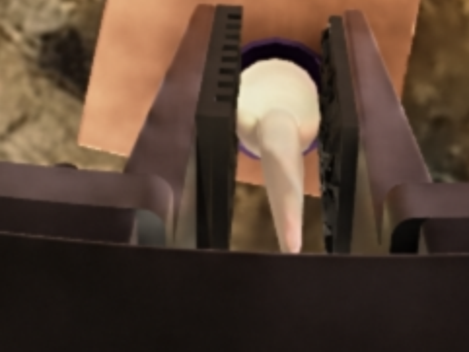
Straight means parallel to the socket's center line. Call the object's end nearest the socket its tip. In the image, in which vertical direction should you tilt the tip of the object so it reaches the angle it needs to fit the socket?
Down
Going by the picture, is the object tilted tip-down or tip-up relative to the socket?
tip-up
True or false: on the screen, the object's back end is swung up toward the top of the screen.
False
